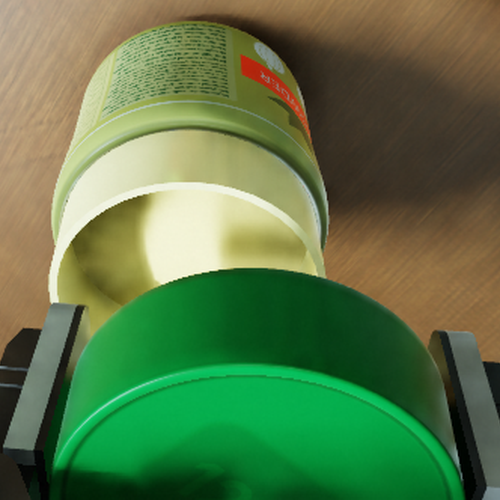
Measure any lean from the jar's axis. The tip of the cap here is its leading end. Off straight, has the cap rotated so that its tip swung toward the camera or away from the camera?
Away from the camera

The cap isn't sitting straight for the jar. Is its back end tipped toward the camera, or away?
Toward

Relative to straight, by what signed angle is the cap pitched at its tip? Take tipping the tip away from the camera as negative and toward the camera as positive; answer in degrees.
-5°

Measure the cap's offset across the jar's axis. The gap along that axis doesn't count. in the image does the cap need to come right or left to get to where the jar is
left

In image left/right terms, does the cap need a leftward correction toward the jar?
Yes

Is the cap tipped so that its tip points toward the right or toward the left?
Its tip points toward the right.

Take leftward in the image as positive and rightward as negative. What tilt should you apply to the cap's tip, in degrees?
3°

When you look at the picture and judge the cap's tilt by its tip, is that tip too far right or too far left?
The tip is too far right.

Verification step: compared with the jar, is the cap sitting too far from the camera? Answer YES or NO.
NO
